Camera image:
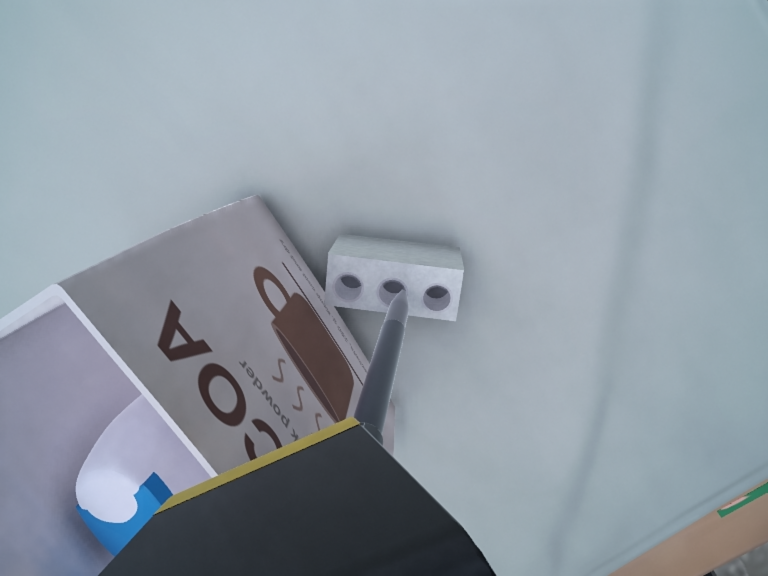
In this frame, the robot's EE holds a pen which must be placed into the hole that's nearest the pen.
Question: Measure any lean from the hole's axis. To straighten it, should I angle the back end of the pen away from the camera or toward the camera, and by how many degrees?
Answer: Toward the camera, 3 degrees

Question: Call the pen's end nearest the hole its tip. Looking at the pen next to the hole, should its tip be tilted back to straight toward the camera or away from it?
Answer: Its tip should be tilted back away from the camera.

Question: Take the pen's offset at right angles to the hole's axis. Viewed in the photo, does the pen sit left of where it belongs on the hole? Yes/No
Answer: No

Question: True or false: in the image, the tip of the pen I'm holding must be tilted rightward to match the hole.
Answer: False

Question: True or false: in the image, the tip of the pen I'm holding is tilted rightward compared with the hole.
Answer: True

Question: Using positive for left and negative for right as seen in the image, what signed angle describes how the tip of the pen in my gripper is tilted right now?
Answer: -3°

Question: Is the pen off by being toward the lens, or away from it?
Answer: Toward the lens, 3.0 mm.

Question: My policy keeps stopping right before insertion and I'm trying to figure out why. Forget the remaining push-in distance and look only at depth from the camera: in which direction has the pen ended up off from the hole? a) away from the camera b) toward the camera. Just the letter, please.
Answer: b

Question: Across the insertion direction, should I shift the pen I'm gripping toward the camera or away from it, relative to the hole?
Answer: I should shift it away from the camera.
